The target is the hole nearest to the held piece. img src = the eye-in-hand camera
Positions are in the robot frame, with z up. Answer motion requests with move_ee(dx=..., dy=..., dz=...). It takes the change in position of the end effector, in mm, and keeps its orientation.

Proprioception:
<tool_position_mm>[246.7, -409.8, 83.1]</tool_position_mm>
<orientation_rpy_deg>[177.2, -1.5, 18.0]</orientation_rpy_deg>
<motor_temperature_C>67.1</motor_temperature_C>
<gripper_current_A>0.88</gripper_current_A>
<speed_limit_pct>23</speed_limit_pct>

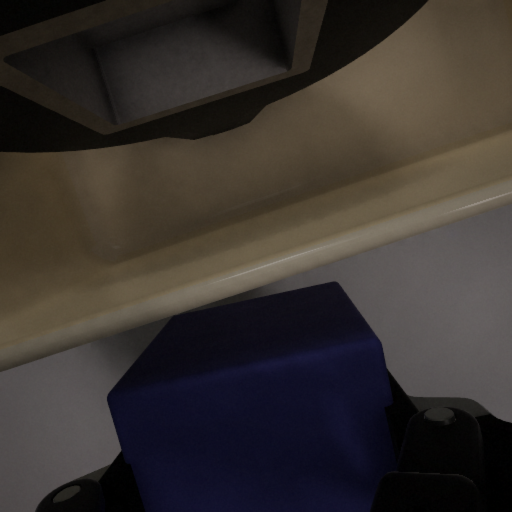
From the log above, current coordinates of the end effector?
[246.7, -409.8, 83.1]
